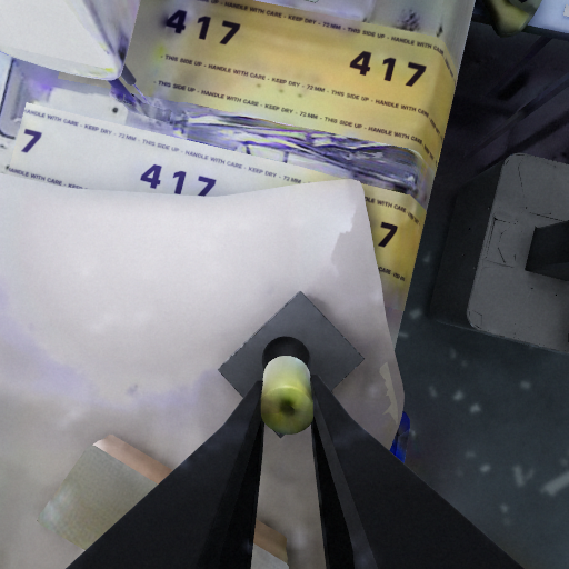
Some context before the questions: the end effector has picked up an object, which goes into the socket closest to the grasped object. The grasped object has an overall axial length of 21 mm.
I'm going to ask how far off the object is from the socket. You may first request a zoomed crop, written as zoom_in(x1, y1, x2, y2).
zoom_in(230, 290, 360, 420)
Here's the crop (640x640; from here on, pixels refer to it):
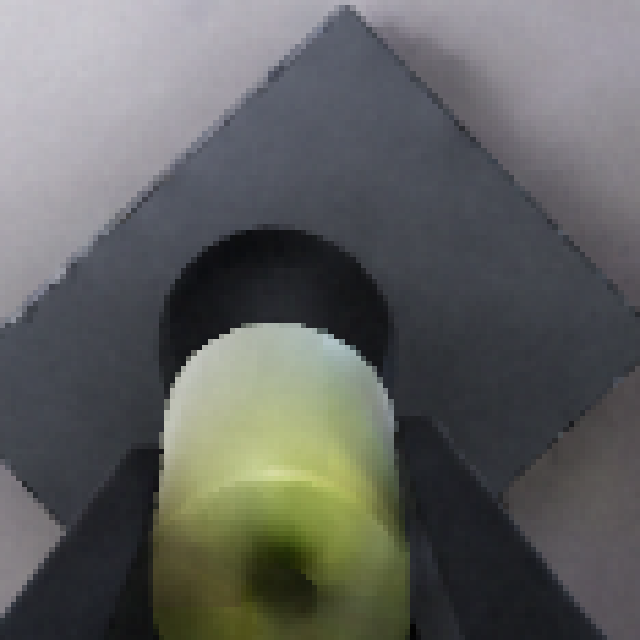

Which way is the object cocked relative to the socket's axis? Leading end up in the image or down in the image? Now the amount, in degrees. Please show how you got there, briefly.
Leading end at (280,427)
20 mm back along its center line: (279,586)
If it were straight, that would be at (280,519)
The difference has a component of 70.3 px down in the image
At about 14.19 px/mm, that's 70.3 / 14.19 = 5.0 mm
Its back end leans asin(5.0 / 20) = 14° that way, so its leading end points up in the image
=> Up, 14 deg

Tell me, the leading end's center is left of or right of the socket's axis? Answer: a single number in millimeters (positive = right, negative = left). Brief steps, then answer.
Leading end at (280,427), socket at (277,350)
Gap along the axis ≈ 25.8 mm
Pushed straight in, it lands at (281,348)
Its miss has a component of 3.6 px right
Scale that way ≈ 9.43 px/mm
Offset = 3.6 / 9.43 = 0.4 mm
=> +0.4

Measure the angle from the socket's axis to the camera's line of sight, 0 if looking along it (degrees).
15 deg

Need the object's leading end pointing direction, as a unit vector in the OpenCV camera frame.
[0.01, -0.23, 0.97]
